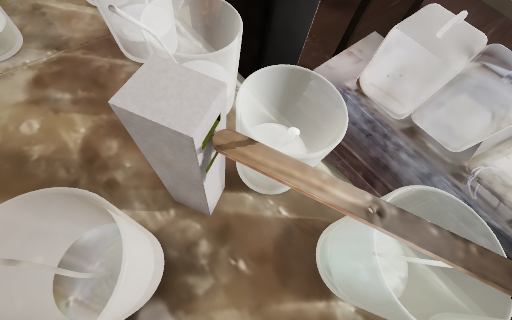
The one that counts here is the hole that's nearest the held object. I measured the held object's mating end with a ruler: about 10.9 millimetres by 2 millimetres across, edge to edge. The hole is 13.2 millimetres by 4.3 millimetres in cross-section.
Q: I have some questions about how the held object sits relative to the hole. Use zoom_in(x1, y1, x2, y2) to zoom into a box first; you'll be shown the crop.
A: zoom_in(180, 70, 310, 200)
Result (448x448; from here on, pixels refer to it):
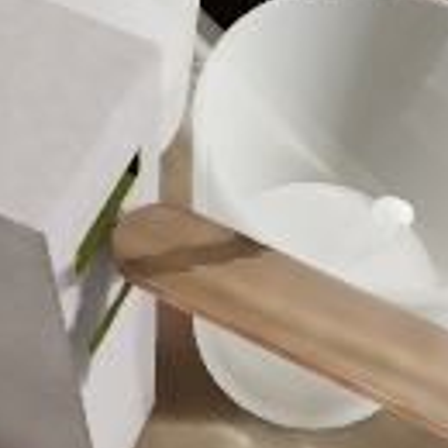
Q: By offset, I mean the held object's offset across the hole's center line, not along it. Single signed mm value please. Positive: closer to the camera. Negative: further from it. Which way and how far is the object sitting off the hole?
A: -2
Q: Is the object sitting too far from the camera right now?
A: Yes
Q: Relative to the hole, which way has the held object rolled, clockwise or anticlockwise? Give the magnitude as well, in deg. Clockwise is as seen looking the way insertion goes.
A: 8 degrees clockwise
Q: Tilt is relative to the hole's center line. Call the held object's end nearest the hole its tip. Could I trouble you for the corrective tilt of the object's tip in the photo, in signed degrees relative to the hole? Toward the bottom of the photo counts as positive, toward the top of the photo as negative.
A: +3°
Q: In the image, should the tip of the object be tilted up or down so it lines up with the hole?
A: down
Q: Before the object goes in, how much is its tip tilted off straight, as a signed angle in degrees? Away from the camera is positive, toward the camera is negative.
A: +5°
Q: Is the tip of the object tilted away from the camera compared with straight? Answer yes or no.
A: yes
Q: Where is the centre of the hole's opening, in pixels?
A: [110, 209]
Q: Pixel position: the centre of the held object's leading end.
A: [117, 224]
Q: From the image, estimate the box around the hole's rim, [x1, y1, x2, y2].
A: [77, 149, 138, 271]
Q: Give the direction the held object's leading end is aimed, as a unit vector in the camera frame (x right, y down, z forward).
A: [-0.89, -0.43, 0.14]
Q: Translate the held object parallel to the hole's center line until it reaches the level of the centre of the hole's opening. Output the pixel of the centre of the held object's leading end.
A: [111, 222]
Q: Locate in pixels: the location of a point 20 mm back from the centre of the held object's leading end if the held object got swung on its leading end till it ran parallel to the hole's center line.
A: [294, 298]
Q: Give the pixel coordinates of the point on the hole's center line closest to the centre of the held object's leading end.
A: [115, 212]
